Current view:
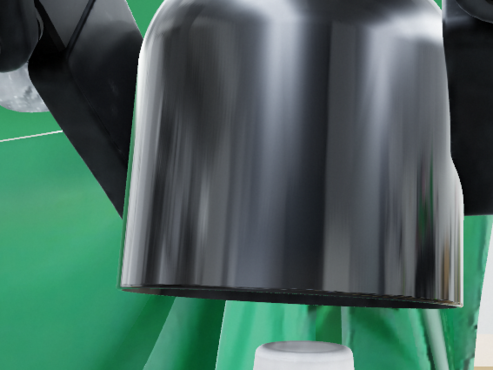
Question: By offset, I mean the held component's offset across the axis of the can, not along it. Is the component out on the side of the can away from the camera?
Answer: No

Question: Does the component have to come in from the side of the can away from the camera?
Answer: No

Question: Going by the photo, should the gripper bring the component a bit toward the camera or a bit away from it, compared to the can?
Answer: A bit away from the camera, 2 mm.

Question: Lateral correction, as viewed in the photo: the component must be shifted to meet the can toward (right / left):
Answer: Right

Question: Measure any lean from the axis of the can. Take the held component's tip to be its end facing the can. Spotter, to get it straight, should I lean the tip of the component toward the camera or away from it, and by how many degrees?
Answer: Away from the camera, 6°

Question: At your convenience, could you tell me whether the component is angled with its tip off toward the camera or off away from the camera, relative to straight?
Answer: Toward

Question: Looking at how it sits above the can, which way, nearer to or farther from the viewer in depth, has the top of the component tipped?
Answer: Away from the viewer

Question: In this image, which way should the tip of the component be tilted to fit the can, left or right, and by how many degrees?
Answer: Right, 2 degrees
